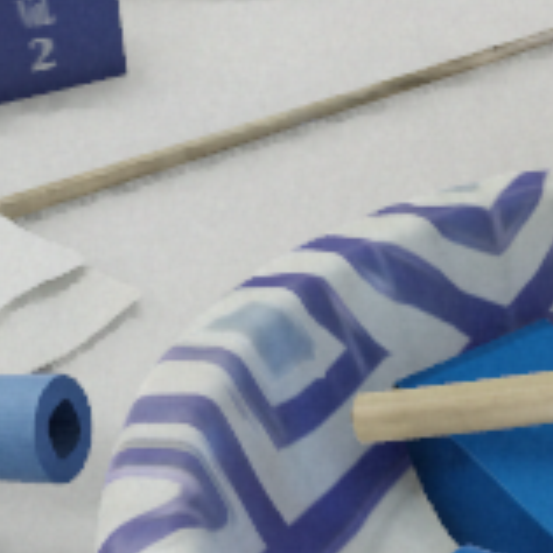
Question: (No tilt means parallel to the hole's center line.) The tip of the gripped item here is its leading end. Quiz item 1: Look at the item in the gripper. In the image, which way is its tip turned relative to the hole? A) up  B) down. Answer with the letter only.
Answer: B

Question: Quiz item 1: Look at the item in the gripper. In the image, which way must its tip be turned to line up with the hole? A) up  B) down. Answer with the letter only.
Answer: A

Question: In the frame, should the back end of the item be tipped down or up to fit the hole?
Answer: down

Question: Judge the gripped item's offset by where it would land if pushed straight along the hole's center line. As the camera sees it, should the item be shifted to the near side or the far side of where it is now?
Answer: the near side

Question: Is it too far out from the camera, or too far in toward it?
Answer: Too far out from the camera, 2 mm.

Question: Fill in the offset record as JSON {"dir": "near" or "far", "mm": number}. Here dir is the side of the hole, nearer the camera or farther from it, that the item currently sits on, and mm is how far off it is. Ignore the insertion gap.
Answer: {"dir": "far", "mm": 2}

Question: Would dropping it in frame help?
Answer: Yes

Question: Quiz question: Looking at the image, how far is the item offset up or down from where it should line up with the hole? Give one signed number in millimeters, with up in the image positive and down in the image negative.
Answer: +1 mm

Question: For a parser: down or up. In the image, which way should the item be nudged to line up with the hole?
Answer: down
